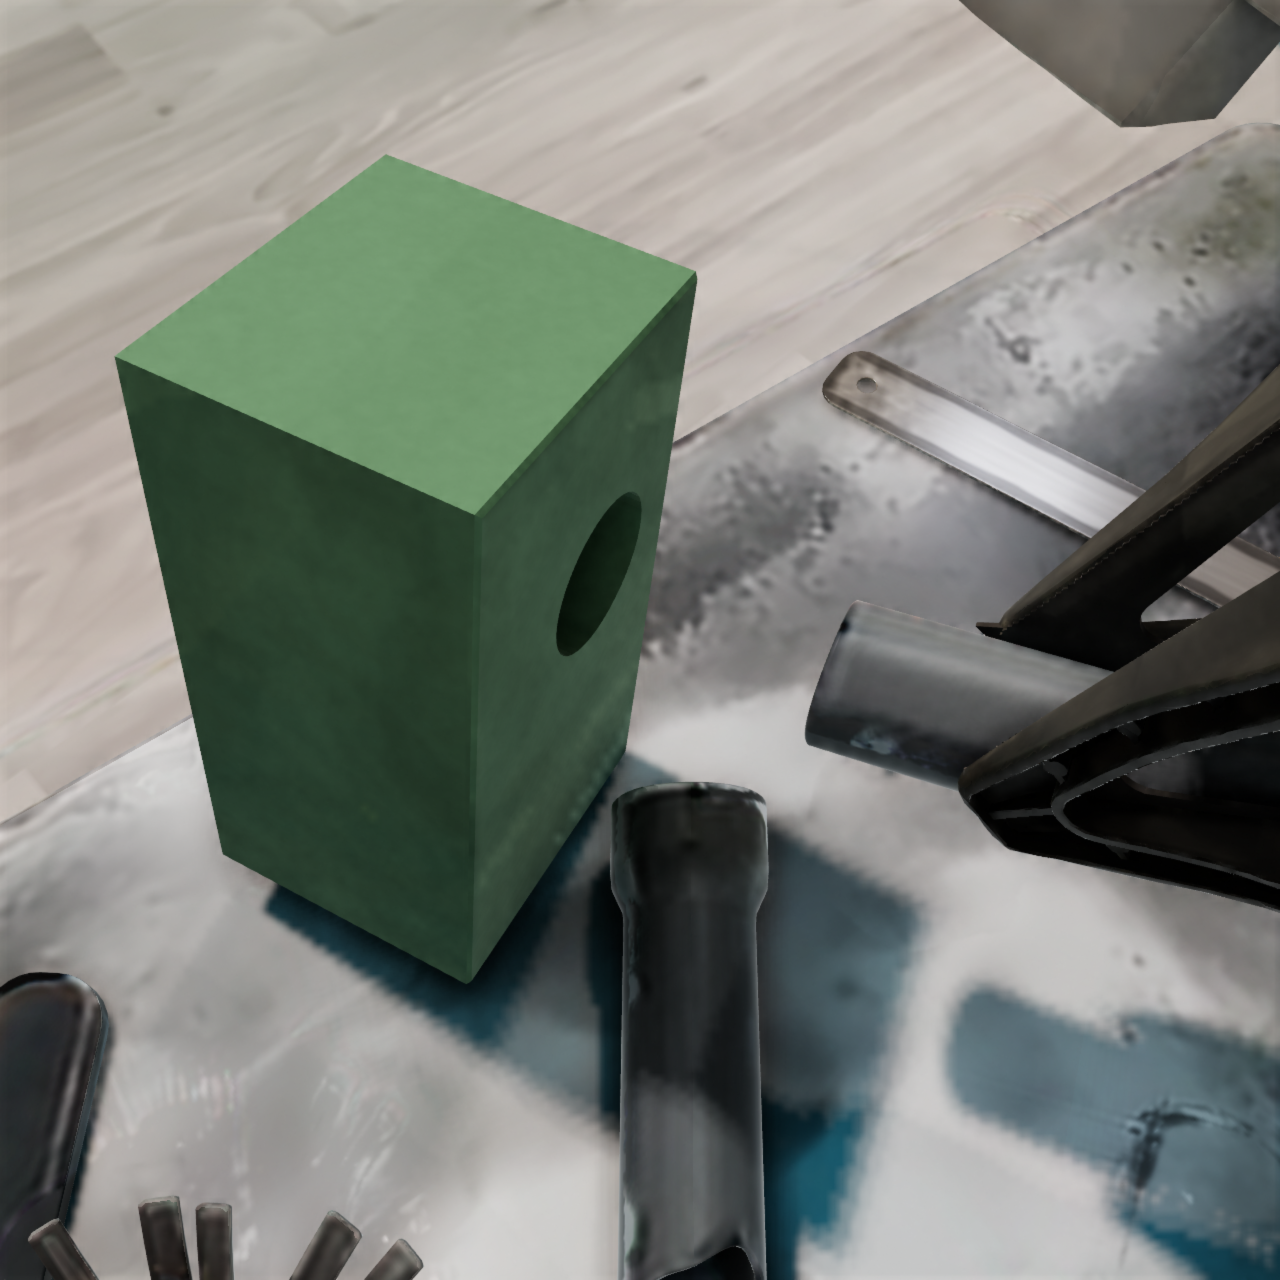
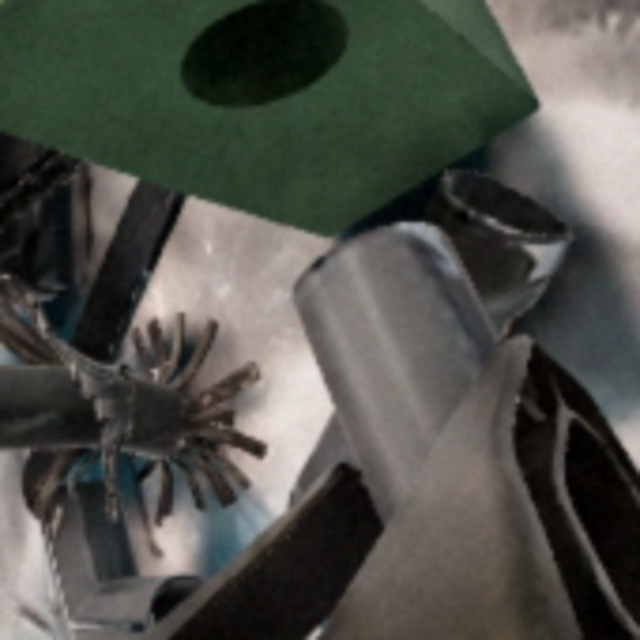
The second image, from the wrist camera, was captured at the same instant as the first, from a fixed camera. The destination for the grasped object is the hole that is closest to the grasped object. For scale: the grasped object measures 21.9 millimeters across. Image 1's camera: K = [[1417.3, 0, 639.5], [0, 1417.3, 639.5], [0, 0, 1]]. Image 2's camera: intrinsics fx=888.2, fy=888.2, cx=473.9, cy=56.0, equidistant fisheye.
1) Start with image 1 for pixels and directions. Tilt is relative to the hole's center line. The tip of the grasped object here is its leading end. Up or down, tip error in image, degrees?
Down 7°
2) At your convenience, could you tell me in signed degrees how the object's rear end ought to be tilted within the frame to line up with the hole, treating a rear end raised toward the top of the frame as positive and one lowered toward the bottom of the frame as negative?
-7°
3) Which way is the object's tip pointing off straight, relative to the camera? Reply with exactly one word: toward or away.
away
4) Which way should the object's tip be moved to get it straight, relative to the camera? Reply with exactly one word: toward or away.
toward
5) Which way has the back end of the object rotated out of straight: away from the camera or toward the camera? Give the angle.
Toward the camera, 2°
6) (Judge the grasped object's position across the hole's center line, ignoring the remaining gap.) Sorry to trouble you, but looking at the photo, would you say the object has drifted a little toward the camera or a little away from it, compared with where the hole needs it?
away
